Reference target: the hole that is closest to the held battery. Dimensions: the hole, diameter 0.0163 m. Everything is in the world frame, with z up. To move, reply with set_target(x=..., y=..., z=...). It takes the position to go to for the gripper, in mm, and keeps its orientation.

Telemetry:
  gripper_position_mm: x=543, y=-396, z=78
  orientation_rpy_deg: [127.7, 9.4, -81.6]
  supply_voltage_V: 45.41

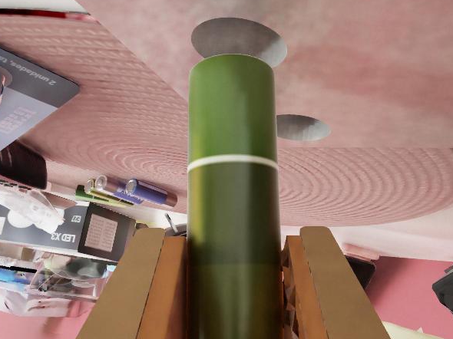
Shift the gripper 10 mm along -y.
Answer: set_target(x=543, y=-406, z=78)
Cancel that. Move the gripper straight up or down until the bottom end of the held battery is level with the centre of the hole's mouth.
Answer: set_target(x=543, y=-396, z=74)
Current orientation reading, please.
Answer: [127.7, 9.4, -81.6]
